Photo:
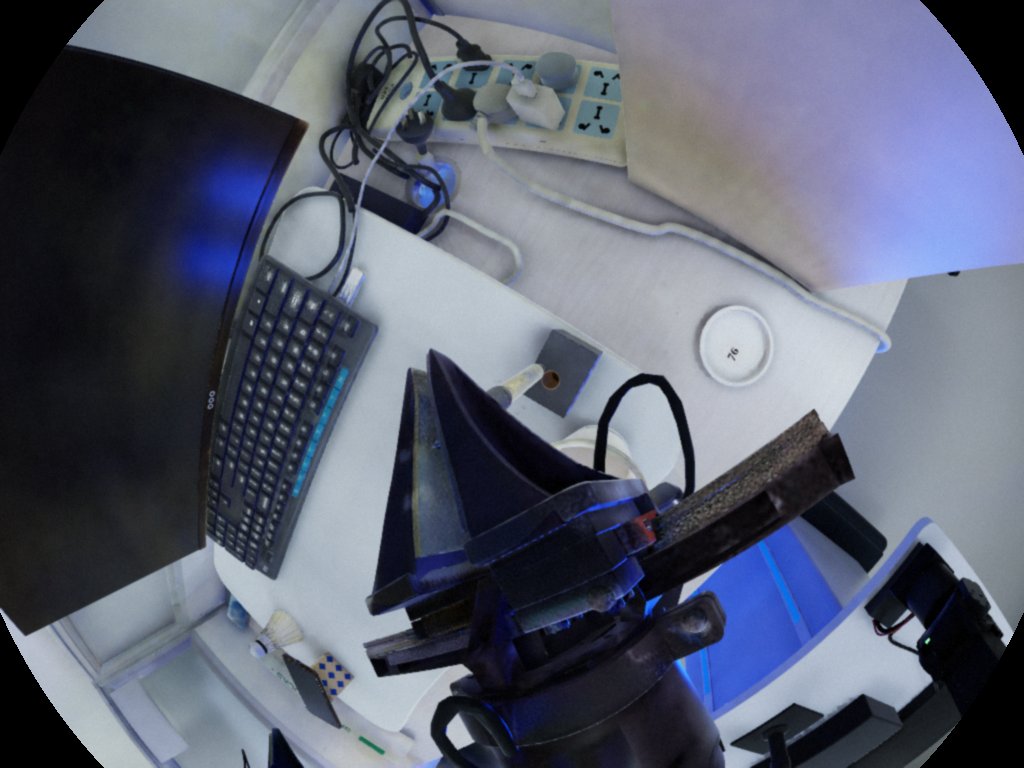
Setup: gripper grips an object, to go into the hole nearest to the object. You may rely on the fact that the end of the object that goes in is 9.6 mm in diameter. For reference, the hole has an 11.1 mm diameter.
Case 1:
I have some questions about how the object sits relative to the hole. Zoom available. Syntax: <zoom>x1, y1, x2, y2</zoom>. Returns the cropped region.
<zoom>510, 310, 610, 410</zoom>
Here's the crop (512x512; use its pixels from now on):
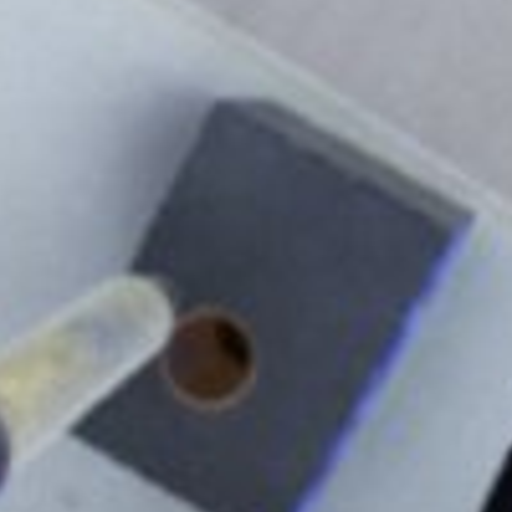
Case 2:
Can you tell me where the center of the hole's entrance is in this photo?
(208, 358)
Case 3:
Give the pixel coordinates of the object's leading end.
(152, 301)
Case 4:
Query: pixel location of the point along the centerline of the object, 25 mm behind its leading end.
(102, 337)
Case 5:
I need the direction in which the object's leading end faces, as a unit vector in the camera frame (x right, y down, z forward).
[0.28, -0.19, 0.94]
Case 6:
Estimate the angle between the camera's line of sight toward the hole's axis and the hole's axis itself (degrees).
14.0
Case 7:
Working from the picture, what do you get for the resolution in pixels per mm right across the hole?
7.9
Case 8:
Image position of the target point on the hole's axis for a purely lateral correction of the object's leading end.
(193, 367)
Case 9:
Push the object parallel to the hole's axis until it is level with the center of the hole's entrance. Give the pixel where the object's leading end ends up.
(168, 294)
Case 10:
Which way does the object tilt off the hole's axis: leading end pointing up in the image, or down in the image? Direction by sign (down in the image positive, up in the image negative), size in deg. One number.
-3.1
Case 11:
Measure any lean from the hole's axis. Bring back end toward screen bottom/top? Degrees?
Toward screen top, 3.1°
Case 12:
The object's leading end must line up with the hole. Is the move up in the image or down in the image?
Down
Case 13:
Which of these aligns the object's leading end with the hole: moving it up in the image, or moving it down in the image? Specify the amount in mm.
7.7 mm down
